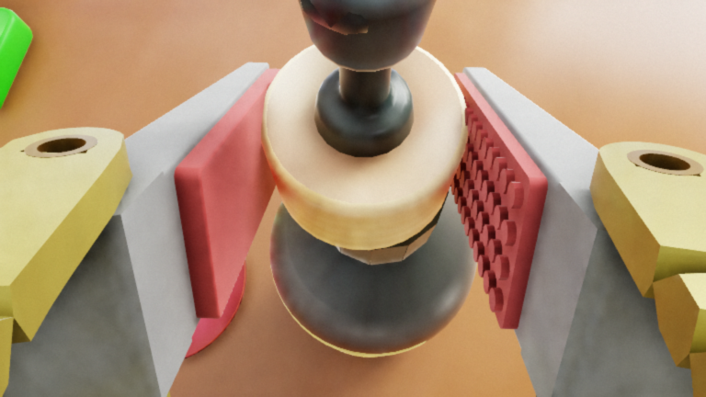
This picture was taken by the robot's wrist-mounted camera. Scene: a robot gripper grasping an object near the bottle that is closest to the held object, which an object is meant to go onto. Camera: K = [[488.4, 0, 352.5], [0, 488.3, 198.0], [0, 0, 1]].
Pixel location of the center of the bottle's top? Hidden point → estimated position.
[380, 183]
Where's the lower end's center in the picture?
[362, 169]
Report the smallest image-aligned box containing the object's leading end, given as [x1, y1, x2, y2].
[277, 97, 448, 251]
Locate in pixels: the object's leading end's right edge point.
[449, 175]
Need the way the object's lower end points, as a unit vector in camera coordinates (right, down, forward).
[0.01, 0.39, 0.92]
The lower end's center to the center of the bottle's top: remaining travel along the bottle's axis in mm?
8.4 mm
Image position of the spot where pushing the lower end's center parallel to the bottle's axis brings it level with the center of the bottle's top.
[362, 182]
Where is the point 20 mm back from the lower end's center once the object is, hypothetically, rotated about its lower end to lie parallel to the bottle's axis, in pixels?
[363, 128]
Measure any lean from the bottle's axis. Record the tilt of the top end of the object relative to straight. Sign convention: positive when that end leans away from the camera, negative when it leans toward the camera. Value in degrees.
5°
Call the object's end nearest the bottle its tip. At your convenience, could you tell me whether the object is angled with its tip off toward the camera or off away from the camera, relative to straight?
Toward
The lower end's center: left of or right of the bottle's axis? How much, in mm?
Left, 4.0 mm
